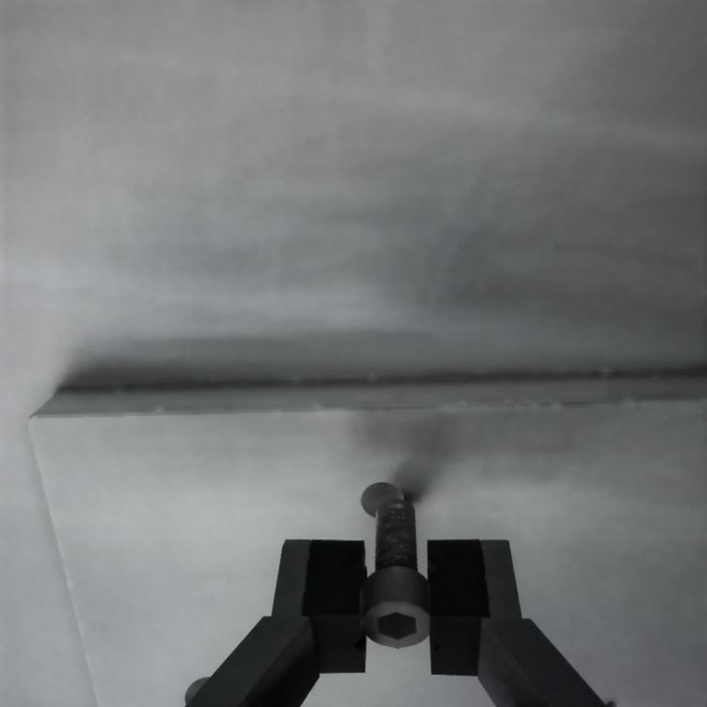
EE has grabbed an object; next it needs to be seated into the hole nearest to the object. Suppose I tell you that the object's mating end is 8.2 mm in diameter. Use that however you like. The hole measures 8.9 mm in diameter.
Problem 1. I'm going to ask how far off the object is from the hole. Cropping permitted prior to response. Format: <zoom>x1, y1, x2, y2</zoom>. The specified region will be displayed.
<zoom>280, 440, 510, 670</zoom>
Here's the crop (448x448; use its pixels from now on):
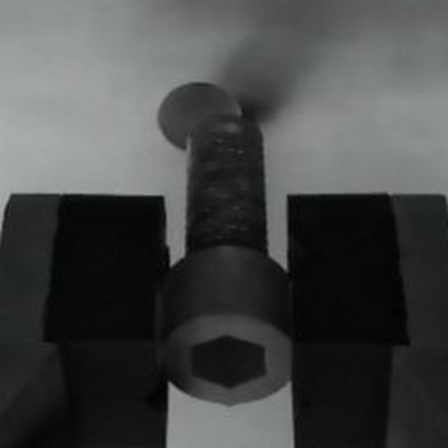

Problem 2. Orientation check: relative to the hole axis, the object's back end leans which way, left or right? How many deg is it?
Right, 1°

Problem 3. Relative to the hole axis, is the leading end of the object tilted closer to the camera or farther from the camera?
Closer

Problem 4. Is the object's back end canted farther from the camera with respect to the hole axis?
Yes

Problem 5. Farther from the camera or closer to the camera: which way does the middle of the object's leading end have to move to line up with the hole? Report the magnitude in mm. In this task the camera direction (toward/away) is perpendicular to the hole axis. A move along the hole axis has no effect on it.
Farther, 0.1 mm

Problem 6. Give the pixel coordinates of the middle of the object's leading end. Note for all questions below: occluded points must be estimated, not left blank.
(225, 138)

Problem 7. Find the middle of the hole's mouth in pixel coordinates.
(199, 118)

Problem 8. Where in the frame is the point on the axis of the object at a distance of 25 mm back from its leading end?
(227, 331)

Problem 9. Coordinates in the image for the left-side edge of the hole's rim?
(158, 117)

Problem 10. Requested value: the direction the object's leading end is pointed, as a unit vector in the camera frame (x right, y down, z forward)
[0.04, -0.52, 0.85]

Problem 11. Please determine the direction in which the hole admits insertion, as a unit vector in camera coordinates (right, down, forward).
[0.06, -0.36, 0.93]

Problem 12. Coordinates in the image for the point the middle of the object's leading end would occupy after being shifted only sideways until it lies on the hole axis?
(198, 138)

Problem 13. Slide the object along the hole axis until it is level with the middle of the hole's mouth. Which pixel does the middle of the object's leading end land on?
(225, 118)

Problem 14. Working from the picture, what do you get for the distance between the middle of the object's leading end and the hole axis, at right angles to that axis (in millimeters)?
2.8 mm
